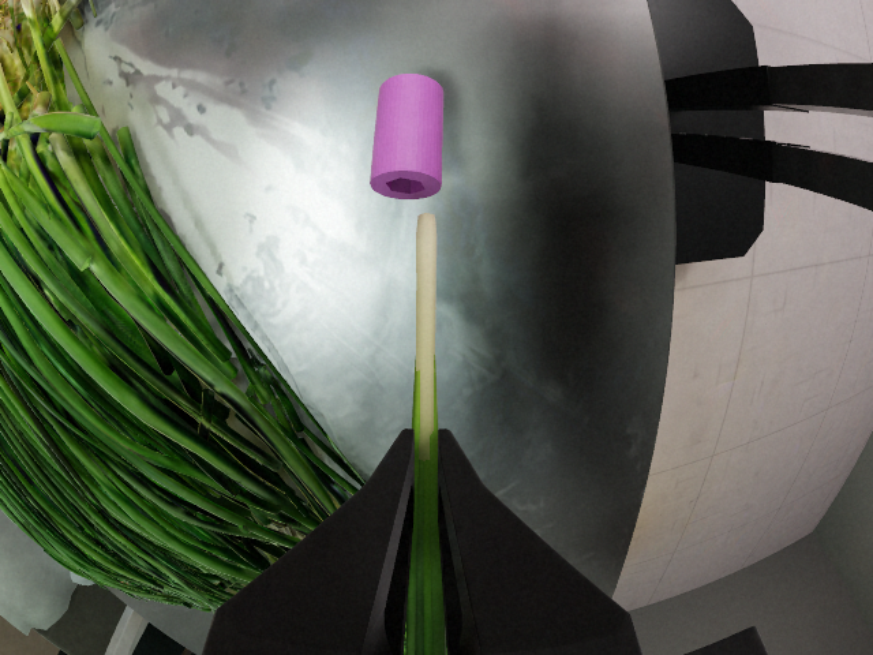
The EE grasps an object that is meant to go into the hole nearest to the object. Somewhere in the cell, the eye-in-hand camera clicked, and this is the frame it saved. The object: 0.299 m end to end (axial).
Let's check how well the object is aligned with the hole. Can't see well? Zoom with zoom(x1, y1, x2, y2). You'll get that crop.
zoom(340, 140, 520, 320)
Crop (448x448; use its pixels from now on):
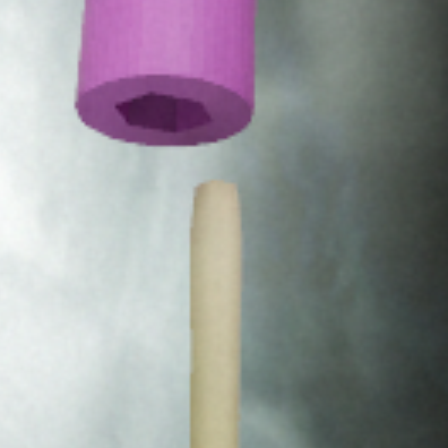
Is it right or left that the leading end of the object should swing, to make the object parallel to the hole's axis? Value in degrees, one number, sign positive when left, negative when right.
-0.9
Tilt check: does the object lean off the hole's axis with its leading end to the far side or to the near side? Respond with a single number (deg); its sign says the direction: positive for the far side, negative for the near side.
8.5
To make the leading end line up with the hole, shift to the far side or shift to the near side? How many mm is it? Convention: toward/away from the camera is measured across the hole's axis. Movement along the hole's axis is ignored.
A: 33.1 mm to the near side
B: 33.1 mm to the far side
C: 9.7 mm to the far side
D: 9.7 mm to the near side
D
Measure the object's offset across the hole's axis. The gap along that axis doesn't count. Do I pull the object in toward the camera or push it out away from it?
Pull it in toward the camera, 9.7 mm.
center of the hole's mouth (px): [164, 113]
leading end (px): [216, 182]
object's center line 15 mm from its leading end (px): [216, 286]
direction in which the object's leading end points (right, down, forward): [0.00, -0.98, 0.22]
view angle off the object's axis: 60.9°
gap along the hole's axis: 5.2 mm
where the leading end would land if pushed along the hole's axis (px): [218, 145]
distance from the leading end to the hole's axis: 12.0 mm
